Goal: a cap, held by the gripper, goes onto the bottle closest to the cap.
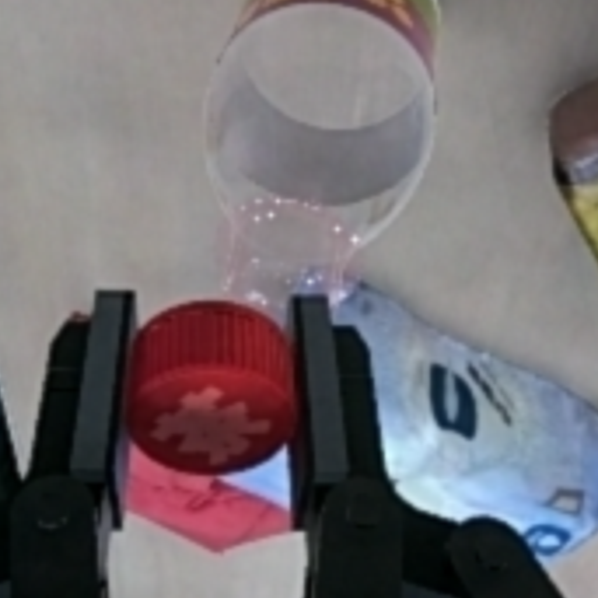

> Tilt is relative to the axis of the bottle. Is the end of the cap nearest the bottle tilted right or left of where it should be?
left
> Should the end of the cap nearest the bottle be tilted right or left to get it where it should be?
right
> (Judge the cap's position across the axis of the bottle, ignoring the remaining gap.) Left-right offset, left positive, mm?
9.6 mm
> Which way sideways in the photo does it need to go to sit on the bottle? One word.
right
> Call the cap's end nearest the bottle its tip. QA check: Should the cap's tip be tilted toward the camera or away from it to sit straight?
The tip should be tilted 4.1° toward the camera.
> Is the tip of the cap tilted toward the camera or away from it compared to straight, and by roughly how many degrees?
Away from the camera, 4.1°
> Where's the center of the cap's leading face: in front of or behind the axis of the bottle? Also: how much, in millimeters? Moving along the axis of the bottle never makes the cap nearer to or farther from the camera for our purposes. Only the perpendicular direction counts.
In front, 6.0 mm
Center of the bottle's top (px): (277, 304)
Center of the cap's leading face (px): (211, 359)
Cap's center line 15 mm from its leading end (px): (210, 423)
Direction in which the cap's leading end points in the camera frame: [-0.04, -0.66, 0.75]
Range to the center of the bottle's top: 17.6 cm
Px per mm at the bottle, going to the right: 4.8
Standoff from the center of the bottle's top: 24.0 mm
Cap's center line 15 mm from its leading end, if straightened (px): (192, 424)
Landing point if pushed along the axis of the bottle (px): (237, 272)
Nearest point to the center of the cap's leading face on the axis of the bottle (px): (256, 392)
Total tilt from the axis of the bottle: 12.1°
